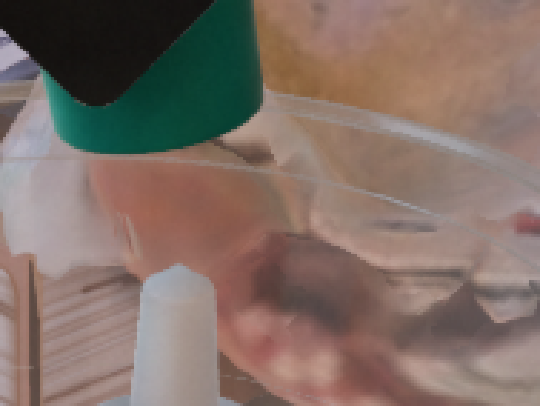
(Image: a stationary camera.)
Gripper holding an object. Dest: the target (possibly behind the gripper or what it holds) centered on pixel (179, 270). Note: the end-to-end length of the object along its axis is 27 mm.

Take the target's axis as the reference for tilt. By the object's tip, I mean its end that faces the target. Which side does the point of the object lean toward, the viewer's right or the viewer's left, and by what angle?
The viewer's right, 11°
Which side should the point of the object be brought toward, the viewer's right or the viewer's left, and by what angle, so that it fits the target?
The viewer's left, 11°
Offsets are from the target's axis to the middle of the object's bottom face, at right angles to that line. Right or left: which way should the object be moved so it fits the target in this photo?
right
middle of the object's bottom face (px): (160, 117)
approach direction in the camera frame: [-0.02, 0.89, 0.45]
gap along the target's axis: 13 mm
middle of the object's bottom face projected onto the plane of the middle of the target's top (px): (156, 269)
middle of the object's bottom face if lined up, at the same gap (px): (184, 117)
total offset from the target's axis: 2 mm
